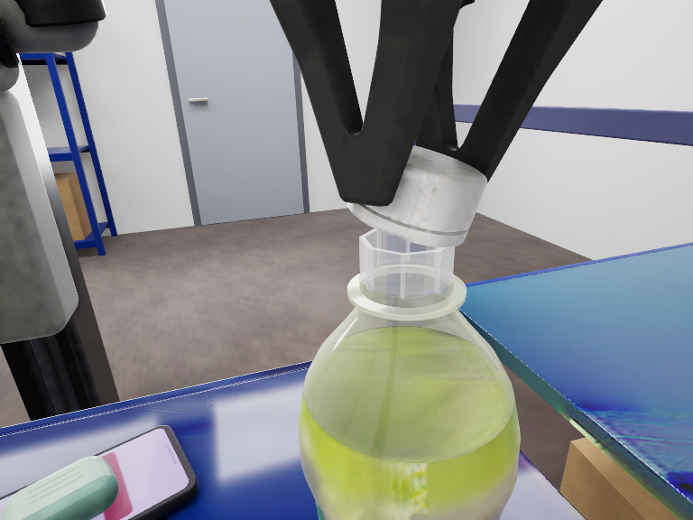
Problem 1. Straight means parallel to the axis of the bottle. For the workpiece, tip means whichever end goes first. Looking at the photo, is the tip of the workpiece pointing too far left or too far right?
It's pointing too far left.
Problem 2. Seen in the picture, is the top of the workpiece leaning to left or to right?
right
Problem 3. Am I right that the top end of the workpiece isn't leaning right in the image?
No
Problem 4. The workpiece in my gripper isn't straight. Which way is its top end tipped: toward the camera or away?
Toward the camera.
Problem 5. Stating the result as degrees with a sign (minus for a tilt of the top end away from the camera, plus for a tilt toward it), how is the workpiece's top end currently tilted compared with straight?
+2°
